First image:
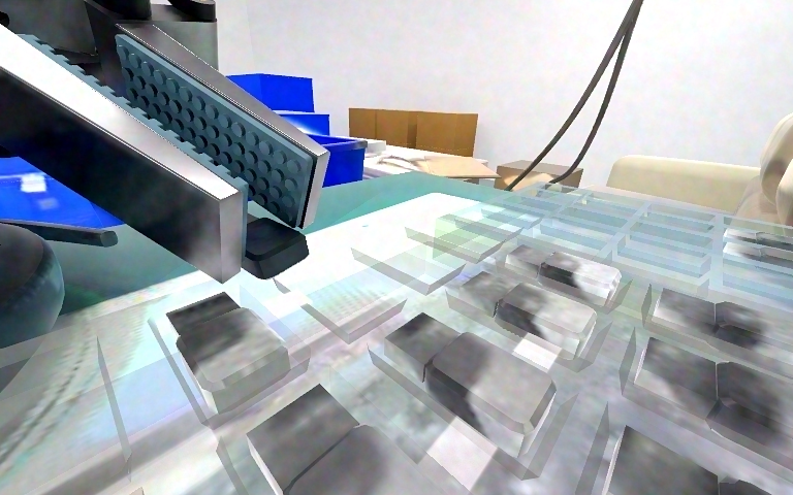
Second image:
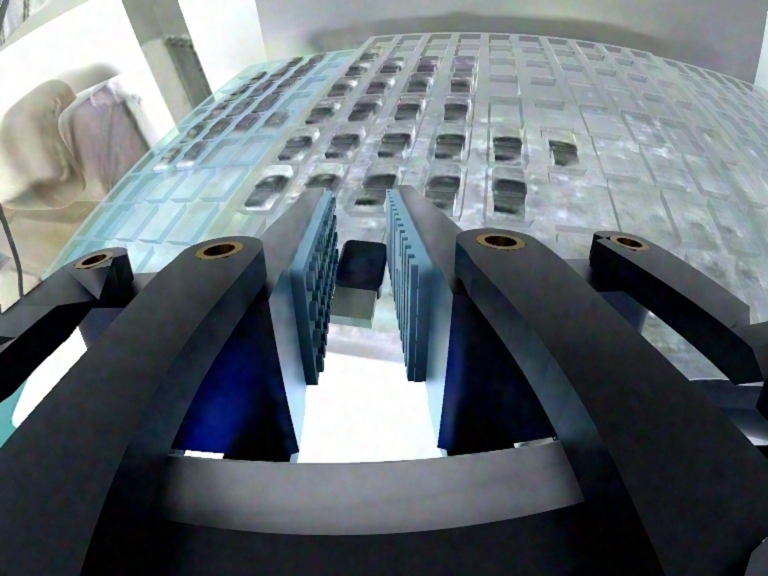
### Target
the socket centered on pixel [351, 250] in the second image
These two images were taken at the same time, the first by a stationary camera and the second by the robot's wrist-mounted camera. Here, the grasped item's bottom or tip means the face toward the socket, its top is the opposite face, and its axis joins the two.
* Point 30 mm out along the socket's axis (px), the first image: (329, 167)
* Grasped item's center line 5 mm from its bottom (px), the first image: (253, 236)
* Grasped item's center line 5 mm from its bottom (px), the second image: (358, 278)
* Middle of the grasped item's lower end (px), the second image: (359, 288)
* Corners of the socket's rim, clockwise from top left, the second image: (340, 217), (388, 219), (364, 291), (310, 285)
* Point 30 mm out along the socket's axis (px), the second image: (330, 183)
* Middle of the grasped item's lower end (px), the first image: (258, 252)
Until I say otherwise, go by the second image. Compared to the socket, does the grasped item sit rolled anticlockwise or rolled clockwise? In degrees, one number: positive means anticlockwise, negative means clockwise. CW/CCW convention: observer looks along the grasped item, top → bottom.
5
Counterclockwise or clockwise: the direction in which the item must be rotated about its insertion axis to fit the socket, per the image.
clockwise
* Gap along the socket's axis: 5.4 mm
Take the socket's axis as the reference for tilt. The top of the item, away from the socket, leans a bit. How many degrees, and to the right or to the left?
9° to the right
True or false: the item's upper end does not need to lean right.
true
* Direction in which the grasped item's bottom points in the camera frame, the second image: [-0.01, 0.62, 0.79]
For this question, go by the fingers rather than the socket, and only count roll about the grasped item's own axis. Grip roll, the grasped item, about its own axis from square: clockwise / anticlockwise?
Clockwise
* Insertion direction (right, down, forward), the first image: [-0.03, 0.91, 0.42]
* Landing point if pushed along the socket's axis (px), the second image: (363, 299)
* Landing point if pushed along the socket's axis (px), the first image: (261, 269)
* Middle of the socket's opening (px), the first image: (335, 284)
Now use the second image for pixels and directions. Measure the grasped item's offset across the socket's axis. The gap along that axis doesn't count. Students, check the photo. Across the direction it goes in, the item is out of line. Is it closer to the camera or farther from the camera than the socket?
Closer
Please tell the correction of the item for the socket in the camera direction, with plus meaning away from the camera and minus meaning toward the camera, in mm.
+22.6 mm
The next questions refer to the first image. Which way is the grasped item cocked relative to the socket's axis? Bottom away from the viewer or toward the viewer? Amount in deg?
6° away
